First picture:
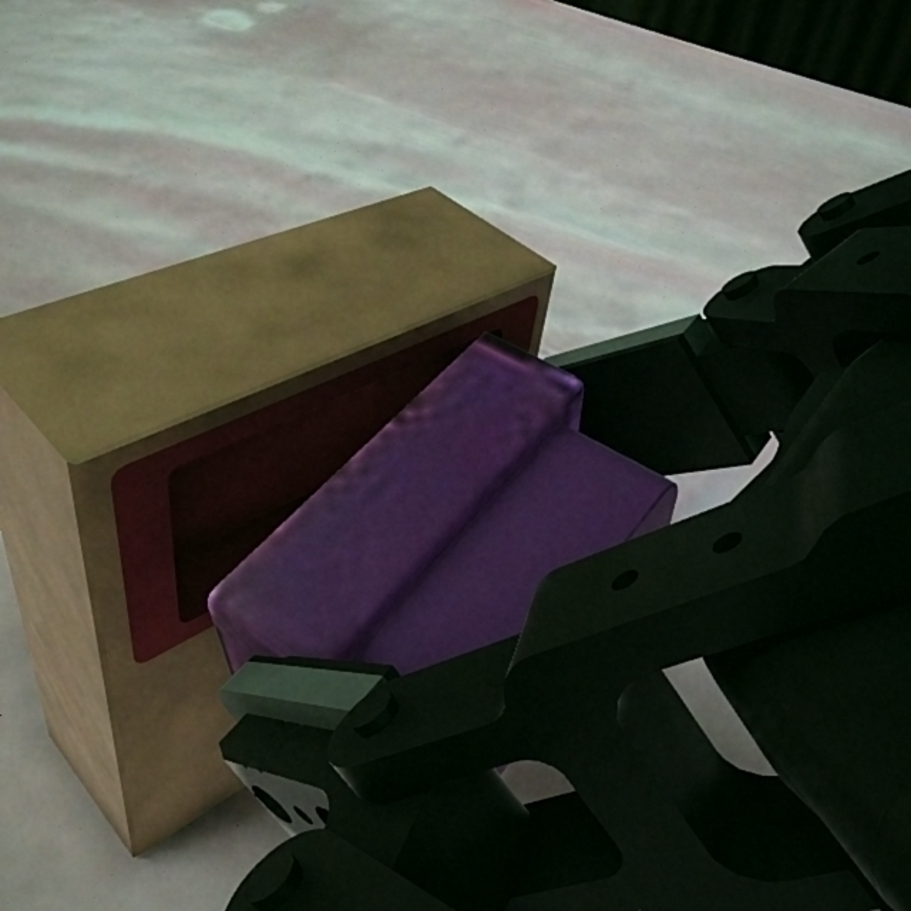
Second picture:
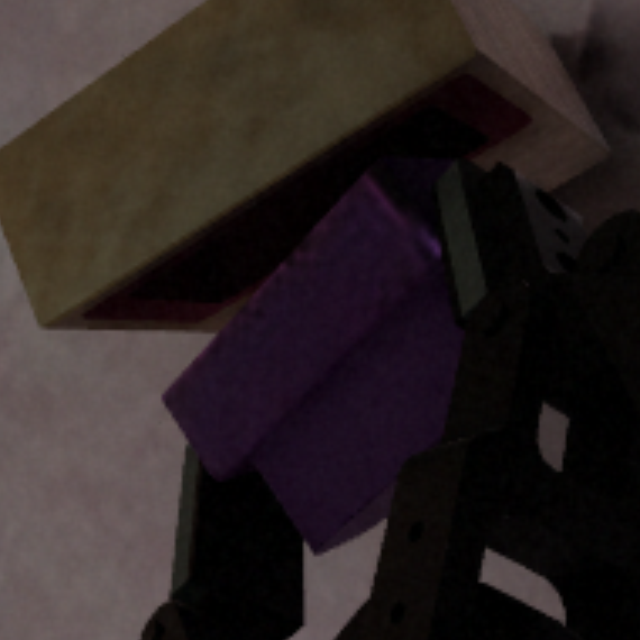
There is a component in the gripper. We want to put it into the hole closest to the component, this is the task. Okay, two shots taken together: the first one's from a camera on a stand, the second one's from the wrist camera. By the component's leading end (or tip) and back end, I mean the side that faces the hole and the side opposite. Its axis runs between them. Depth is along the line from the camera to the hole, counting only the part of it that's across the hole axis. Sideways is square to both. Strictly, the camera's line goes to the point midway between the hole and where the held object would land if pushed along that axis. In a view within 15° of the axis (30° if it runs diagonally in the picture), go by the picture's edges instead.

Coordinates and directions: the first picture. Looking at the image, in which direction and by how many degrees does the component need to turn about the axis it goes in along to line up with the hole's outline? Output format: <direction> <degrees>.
clockwise 11
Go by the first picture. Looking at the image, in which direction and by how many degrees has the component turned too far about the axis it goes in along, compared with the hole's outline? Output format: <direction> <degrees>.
counterclockwise 11
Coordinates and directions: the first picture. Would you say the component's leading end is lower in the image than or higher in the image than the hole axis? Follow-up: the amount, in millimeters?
3 mm lower
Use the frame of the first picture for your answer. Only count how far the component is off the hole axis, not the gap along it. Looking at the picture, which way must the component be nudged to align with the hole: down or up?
Up
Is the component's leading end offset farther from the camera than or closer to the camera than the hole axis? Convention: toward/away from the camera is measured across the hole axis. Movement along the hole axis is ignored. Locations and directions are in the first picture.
closer
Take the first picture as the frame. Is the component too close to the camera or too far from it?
Too close
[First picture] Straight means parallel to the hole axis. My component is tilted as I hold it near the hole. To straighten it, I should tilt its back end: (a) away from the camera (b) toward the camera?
b
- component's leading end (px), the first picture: (368, 513)
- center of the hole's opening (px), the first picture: (349, 469)
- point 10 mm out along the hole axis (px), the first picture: (387, 504)
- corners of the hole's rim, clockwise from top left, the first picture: (166, 471), (504, 326), (478, 468), (179, 626)
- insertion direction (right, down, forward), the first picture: [-0.67, -0.55, 0.51]
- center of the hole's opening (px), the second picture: (312, 216)
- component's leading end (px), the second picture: (314, 280)
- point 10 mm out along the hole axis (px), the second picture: (335, 265)
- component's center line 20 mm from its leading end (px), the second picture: (378, 368)
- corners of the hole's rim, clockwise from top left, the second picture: (124, 297), (430, 104), (493, 139), (220, 303)
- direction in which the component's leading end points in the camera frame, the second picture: [-0.57, -0.75, 0.34]
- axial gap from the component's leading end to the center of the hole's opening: 11 mm
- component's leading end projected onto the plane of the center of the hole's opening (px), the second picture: (290, 228)
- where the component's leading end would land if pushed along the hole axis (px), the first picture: (327, 474)
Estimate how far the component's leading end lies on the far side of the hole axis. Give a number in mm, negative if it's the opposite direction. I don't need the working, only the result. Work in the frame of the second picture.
1
